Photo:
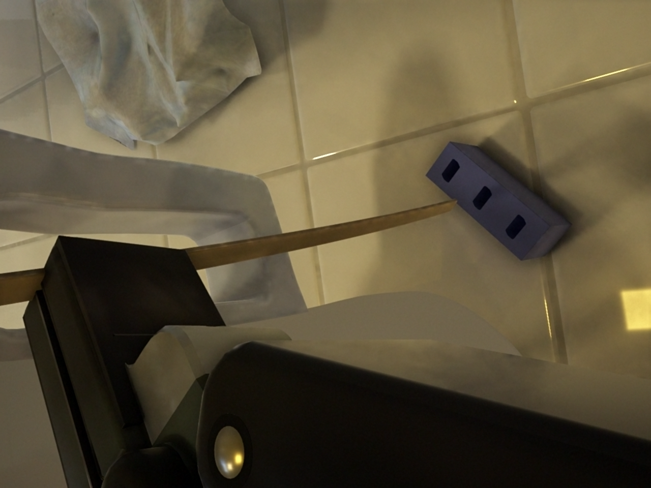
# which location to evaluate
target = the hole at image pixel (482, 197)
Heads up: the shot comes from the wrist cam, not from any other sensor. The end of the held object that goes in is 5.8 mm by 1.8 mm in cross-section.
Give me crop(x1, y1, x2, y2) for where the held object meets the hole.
crop(390, 110, 520, 240)
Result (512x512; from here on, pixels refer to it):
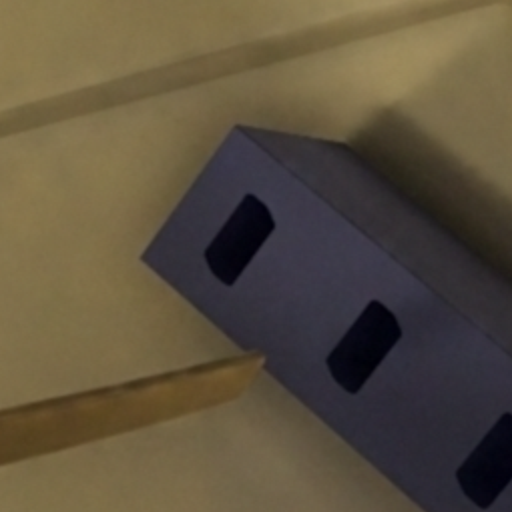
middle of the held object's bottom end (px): (247, 375)
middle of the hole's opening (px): (363, 347)
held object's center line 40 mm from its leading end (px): (57, 409)
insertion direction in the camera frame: [0.60, -0.05, 0.80]
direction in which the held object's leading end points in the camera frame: [0.53, -0.12, 0.84]
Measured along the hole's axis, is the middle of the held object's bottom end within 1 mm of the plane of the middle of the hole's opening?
no
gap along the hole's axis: 12.2 mm
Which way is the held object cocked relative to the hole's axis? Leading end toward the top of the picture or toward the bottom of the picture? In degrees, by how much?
up, 4°
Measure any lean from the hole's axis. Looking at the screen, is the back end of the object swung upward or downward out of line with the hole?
downward
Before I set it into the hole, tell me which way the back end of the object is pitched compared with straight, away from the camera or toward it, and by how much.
Toward the camera by 5°
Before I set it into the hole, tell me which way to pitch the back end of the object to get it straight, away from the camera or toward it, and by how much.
Away from the camera by 5°
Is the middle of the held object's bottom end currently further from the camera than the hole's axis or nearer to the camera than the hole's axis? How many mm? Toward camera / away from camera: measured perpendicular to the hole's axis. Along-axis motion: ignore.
further, 5.7 mm
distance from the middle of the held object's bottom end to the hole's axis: 6.3 mm
